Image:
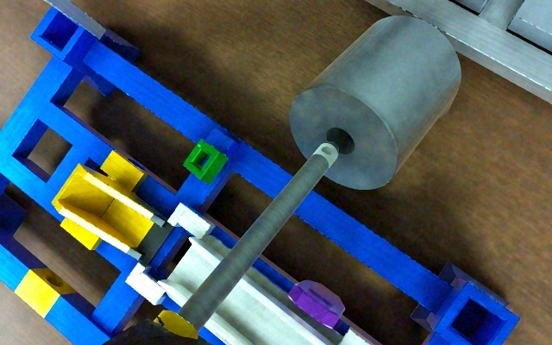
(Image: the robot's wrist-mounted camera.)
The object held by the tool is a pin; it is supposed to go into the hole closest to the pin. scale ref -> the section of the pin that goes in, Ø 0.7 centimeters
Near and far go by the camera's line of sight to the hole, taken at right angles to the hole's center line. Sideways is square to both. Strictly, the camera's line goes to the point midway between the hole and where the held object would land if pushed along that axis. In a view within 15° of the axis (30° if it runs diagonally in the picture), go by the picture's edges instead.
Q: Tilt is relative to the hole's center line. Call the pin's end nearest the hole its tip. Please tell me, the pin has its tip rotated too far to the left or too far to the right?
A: Too far to the left.

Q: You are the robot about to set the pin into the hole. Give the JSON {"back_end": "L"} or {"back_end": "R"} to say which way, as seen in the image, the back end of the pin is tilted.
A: {"back_end": "R"}

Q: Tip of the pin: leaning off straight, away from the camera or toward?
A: Away

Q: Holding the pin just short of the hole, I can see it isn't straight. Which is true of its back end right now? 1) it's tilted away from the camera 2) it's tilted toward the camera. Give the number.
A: 2

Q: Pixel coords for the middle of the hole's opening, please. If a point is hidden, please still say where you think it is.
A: (340, 141)

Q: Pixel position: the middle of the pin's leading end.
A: (332, 146)

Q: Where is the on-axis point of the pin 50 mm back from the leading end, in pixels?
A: (257, 237)

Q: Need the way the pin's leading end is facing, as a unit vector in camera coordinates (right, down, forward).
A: [0.49, -0.54, 0.68]

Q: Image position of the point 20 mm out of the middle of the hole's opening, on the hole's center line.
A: (308, 176)

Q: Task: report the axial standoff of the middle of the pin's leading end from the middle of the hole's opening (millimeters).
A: 4.1 mm

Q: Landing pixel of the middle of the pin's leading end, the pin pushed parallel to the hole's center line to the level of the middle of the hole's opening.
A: (338, 139)
